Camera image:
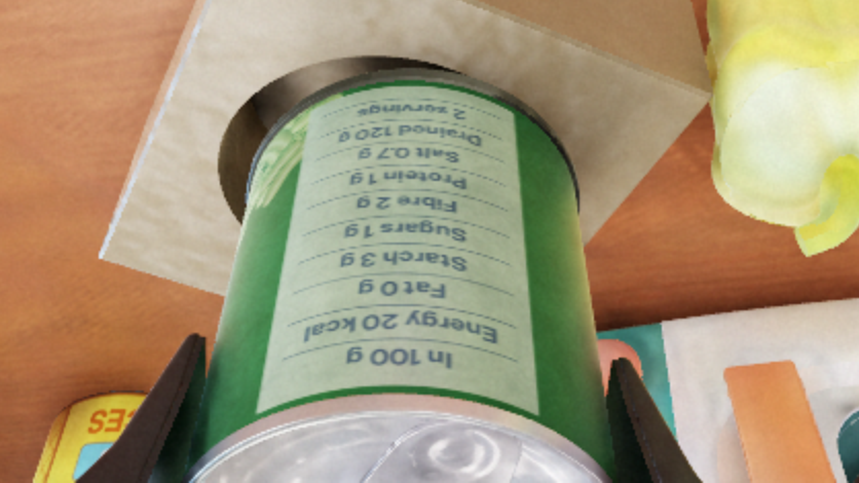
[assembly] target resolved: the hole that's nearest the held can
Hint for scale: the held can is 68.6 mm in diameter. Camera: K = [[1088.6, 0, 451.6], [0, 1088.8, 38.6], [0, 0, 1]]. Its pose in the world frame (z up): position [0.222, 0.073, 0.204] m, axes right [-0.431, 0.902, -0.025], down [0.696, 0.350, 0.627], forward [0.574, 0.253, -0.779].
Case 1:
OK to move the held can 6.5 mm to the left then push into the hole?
Not yet. Tilt the held can's back end 6 degrees further from the camera, pivoting on its leading end. Then make that move, and guide it straight in.
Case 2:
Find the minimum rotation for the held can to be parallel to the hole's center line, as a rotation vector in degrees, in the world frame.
[-1, 6, 0]
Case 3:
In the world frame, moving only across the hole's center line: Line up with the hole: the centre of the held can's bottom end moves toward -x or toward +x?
+x
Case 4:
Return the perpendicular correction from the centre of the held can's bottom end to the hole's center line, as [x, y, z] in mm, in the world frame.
[2.4, -6.1, 0.0]
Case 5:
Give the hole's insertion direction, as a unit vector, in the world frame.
[0.00, 0.00, -1.00]
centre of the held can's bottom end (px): (413, 204)
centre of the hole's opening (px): (384, 183)
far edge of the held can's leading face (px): (403, 319)
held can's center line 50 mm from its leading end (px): (405, 400)
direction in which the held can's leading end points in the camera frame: [0.00, -0.54, 0.84]
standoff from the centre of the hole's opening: 5.3 mm
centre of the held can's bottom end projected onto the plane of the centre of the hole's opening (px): (415, 185)
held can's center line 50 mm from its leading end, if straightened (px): (398, 420)
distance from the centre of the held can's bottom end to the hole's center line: 6.5 mm
